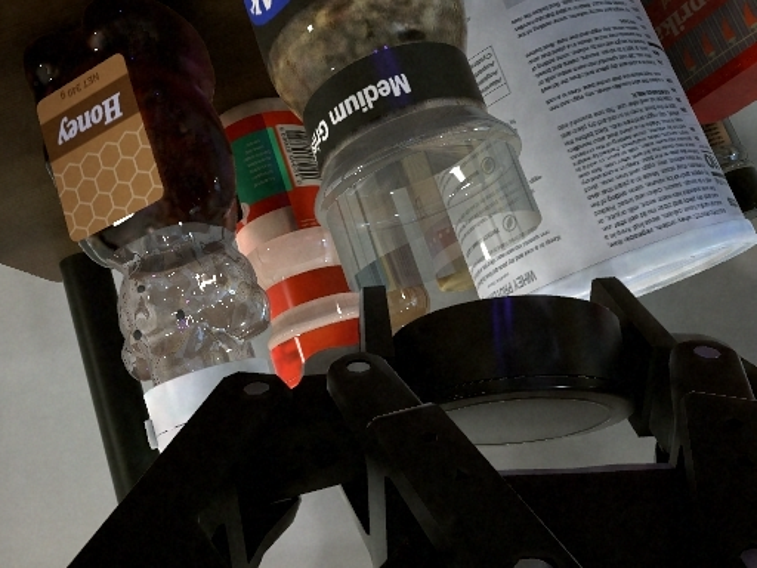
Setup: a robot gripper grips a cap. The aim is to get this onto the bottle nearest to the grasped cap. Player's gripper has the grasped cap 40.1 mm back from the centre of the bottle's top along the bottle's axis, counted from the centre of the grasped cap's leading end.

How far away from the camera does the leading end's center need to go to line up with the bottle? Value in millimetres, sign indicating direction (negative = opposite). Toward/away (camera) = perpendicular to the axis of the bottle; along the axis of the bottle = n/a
-2.3
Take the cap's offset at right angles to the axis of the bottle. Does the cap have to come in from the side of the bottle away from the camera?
Yes
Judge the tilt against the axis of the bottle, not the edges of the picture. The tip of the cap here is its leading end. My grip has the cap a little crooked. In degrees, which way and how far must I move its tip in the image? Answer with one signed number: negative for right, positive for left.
13°
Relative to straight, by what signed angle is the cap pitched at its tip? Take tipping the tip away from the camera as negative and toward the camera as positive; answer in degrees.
-16°
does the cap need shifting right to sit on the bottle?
no
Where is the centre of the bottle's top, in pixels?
(420, 190)
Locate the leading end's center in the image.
(501, 340)
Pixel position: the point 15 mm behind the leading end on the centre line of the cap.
(509, 404)
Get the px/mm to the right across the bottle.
4.2
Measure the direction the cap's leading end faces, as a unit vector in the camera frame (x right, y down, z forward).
[-0.04, -0.90, 0.43]
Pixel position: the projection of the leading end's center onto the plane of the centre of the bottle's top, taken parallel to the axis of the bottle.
(442, 185)
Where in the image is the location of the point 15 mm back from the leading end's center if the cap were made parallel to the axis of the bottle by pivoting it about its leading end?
(524, 403)
